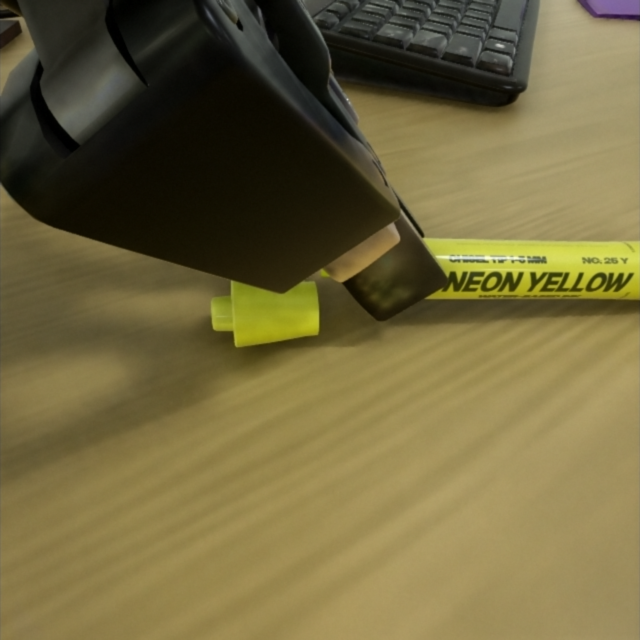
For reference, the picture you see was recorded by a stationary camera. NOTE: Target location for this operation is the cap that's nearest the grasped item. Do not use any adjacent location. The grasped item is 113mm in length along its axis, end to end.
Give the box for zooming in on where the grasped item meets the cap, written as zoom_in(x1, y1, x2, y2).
zoom_in(220, 170, 410, 360)
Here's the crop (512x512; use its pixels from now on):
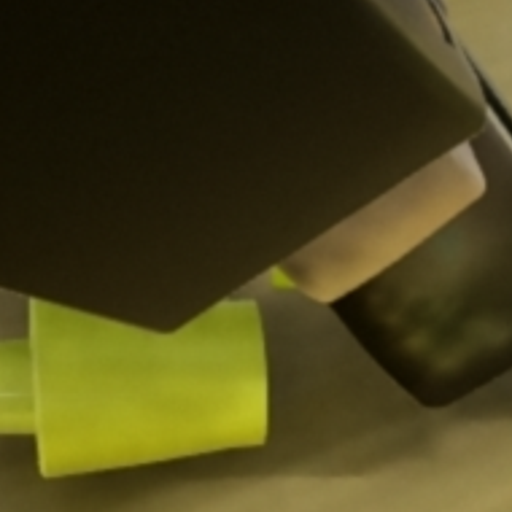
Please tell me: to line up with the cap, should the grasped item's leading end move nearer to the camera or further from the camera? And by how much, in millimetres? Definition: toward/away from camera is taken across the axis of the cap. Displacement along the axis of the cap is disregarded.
Unclear from this view: somewhere between 2 mm nearer and 9 mm further. A closer look or another angle would help.
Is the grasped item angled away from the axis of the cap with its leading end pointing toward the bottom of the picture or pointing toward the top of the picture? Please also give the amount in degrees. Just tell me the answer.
Up, 3 degrees
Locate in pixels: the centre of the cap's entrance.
(257, 372)
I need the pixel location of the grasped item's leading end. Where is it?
(271, 267)
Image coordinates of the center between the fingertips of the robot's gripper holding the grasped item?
(480, 281)
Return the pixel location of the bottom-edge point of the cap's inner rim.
(260, 436)
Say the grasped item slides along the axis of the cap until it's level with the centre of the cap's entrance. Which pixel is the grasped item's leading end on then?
(254, 268)
